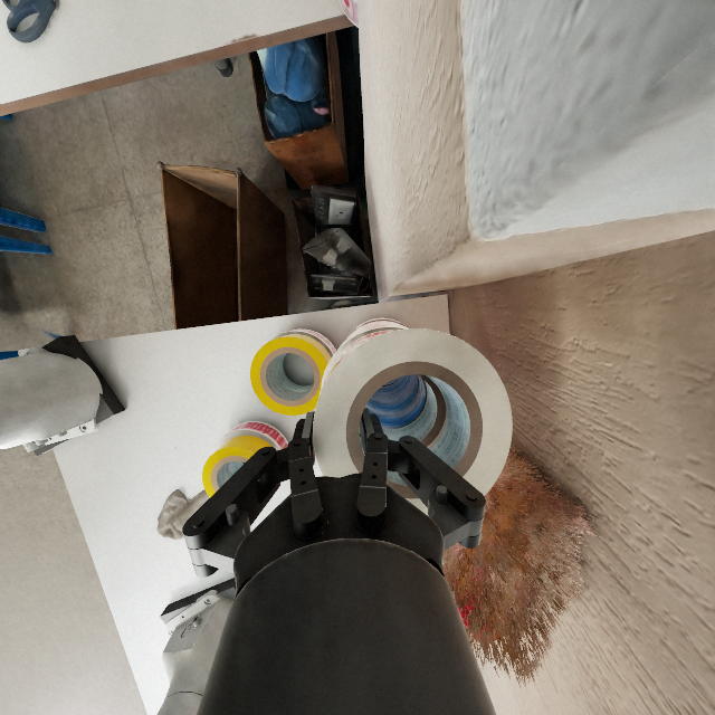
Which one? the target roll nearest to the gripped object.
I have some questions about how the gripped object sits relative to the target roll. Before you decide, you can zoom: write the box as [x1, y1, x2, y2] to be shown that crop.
[290, 270, 560, 540]
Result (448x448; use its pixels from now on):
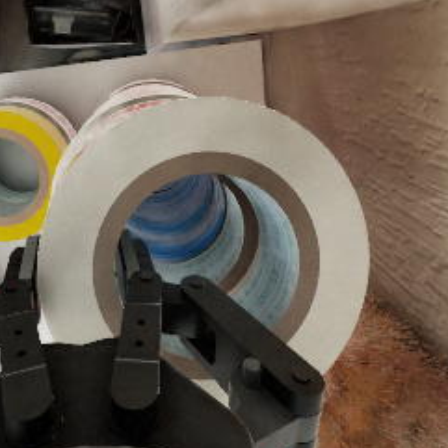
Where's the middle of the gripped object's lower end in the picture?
(184, 241)
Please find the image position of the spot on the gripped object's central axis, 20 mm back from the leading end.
(195, 252)
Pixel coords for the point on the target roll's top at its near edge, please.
(140, 110)
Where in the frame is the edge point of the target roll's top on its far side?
(200, 344)
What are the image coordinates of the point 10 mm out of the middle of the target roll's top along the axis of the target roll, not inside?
(173, 239)
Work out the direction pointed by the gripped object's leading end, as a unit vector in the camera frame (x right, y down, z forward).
[-0.07, -0.05, 1.00]
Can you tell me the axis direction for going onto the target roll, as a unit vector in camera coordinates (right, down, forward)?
[0.05, -0.18, 0.98]
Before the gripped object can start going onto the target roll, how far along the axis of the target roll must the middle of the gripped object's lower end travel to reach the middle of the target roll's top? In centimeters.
Unclear at this size: roughly 0.50 to 3.10 cm. A closer look would settle it.
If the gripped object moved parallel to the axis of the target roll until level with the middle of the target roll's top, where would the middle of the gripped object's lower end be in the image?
(180, 226)
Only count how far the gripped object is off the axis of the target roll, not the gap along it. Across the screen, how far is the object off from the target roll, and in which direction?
5.6 mm to the right
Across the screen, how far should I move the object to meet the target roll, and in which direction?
5.6 mm to the left
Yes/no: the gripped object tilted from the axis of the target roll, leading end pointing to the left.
yes
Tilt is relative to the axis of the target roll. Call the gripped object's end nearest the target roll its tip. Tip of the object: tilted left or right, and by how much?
Left by 9°
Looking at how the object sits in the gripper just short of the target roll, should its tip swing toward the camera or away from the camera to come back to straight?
Its tip should swing 6° toward the camera.
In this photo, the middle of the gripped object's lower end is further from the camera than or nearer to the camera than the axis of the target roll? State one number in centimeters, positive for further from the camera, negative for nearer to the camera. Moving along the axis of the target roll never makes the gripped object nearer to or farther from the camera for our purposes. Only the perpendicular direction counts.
-0.25
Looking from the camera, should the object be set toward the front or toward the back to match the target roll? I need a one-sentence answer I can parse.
It should be set toward the back.
